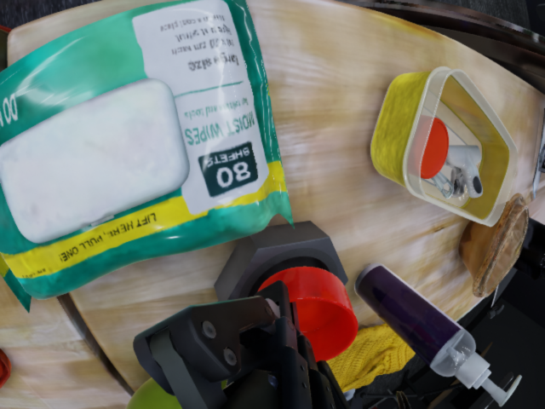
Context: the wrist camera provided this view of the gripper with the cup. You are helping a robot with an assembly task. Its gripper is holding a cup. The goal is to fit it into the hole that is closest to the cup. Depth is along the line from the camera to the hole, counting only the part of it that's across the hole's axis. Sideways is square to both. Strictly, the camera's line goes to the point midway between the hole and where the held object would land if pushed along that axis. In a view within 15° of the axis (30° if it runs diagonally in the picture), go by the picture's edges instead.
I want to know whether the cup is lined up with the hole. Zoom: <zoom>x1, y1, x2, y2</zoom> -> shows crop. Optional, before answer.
<zoom>210, 200, 370, 360</zoom>
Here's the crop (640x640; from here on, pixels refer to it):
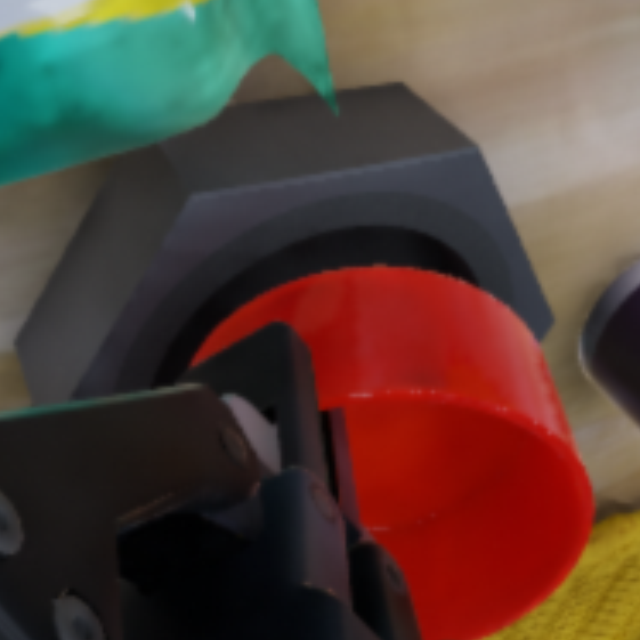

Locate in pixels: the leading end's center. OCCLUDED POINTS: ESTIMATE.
(365, 409)

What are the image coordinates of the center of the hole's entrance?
(325, 384)

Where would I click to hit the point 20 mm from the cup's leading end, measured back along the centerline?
(372, 484)

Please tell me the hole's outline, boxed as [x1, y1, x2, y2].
[146, 225, 485, 516]

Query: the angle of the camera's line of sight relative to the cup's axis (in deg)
43 degrees

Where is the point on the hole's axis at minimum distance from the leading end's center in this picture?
(365, 441)

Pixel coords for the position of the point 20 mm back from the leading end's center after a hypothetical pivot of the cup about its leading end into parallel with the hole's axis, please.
(413, 477)

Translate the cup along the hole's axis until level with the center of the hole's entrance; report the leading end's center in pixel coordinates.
(324, 353)

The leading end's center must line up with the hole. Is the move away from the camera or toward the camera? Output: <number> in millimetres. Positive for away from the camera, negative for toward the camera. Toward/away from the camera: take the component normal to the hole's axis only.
8

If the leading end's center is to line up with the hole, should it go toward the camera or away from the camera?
Away

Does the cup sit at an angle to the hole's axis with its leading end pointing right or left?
Right

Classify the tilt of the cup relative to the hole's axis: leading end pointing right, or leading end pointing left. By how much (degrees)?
Right, 20 degrees
